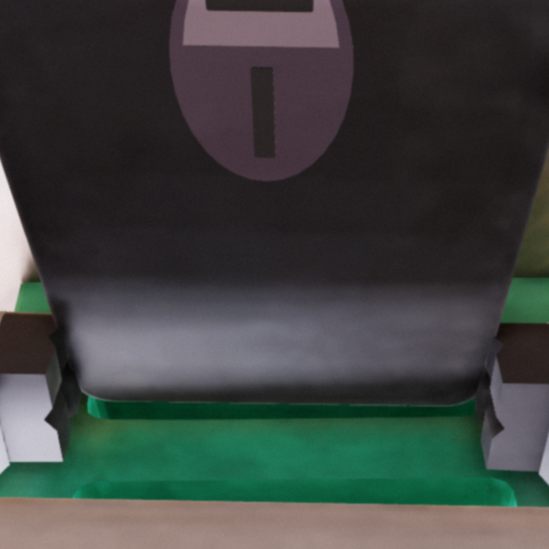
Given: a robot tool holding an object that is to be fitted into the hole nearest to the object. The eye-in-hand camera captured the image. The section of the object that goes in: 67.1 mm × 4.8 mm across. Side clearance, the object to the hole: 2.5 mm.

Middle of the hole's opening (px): (293, 395)
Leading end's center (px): (279, 397)
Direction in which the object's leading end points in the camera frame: [-0.01, 0.58, 0.82]
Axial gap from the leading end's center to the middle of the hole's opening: 5.1 mm
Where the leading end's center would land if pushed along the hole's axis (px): (280, 415)

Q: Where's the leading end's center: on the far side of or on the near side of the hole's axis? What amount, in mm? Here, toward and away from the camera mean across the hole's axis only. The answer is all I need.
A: Near side, 4.1 mm

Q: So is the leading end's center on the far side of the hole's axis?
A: No

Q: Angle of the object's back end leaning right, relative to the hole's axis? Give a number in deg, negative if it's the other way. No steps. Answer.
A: 1

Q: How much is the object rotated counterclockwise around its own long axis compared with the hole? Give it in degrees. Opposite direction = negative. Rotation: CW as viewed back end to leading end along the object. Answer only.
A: -1

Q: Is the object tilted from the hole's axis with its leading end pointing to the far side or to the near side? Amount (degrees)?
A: Far side, 3 degrees
